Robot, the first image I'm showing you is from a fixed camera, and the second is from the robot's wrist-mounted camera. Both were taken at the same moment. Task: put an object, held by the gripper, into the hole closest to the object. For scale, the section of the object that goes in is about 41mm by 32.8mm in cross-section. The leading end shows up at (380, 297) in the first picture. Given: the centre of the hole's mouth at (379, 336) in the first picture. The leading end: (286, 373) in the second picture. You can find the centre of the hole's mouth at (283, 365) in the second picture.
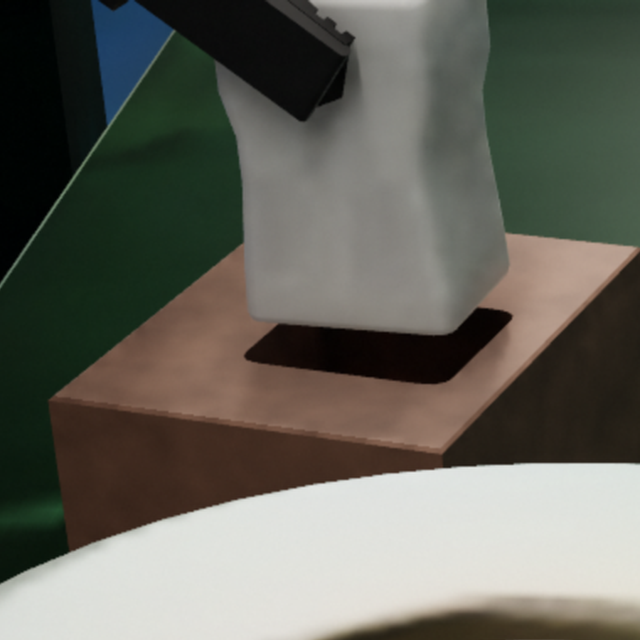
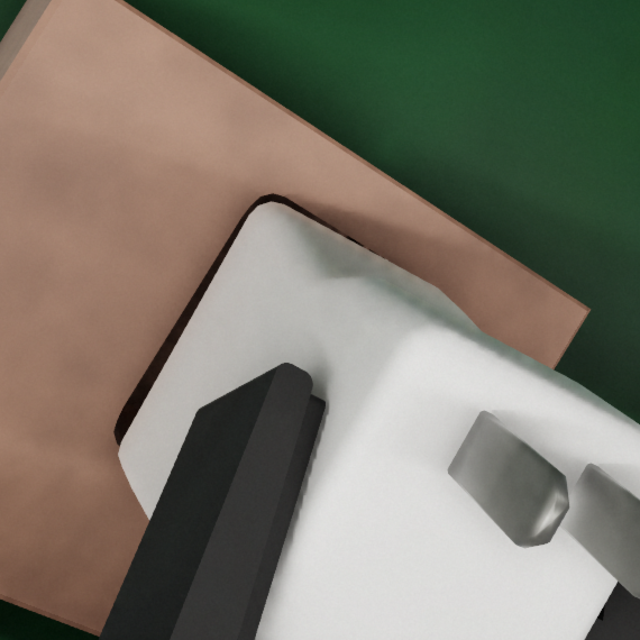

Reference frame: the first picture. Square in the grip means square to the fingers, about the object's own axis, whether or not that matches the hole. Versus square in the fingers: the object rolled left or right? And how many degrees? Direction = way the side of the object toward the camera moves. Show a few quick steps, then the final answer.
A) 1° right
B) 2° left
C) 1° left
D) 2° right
Across its leading end, its midline runs from (280, 290) to (483, 304)
Square in the fingers, that would run from (282, 288) to (482, 306)
So it's rolled about 2° right
So: D
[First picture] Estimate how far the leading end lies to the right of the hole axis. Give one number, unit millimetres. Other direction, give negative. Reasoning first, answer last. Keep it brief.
Leading end at (380, 297), hole at (379, 336)
Gap along the axis ≈ 7.0 mm
Pushed straight in, it lands at (384, 332)
Its miss has a component of 5.3 px right
Scale that way ≈ 5.45 px/mm
Offset = 5.3 / 5.45 = 1.0 mm
So: 1.0
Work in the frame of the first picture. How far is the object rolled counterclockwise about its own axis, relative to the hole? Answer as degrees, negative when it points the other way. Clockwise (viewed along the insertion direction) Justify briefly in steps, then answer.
Across its leading end, its midline runs from (280, 290) to (483, 304)
Matched to the hole, that would run from (282, 287) to (481, 307)
So it's rolled about 3° counterclockwise
So: 3
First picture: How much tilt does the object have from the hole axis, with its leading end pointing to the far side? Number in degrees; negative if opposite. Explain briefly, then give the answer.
Leading end at (380, 297)
50 mm back along its center line: (352, 38)
If it were straight, that would be at (356, 38)
The difference has a component of 1.2 px to the far side
At about 1.85 px/mm, that's 1.2 / 1.85 = 0.6 mm
Its back end leans asin(0.6 / 50) = 1° that way, so its leading end points to the near side
So: -1
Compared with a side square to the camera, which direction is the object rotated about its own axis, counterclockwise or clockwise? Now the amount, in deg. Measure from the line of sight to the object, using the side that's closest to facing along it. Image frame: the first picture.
Clockwise, 25°
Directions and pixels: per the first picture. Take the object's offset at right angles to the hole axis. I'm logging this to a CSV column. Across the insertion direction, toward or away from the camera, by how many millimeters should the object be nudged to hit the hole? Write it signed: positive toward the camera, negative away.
1.4
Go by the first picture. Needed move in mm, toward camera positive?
1.4 mm
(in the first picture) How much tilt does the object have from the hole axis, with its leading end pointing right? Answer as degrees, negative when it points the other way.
1
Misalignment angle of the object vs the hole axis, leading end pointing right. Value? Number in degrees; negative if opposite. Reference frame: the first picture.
1
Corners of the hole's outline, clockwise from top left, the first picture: (236, 360), (319, 288), (519, 312), (443, 386)
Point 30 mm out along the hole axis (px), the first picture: (364, 184)
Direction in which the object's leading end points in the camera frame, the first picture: [0.08, 0.91, 0.41]
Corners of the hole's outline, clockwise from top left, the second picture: (262, 183), (447, 297), (301, 533), (102, 440)
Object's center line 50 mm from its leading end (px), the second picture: (407, 528)
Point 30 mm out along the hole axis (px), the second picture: (345, 436)
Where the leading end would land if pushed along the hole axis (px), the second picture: (274, 359)
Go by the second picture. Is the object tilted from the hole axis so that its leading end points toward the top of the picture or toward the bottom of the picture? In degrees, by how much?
Up, 1°
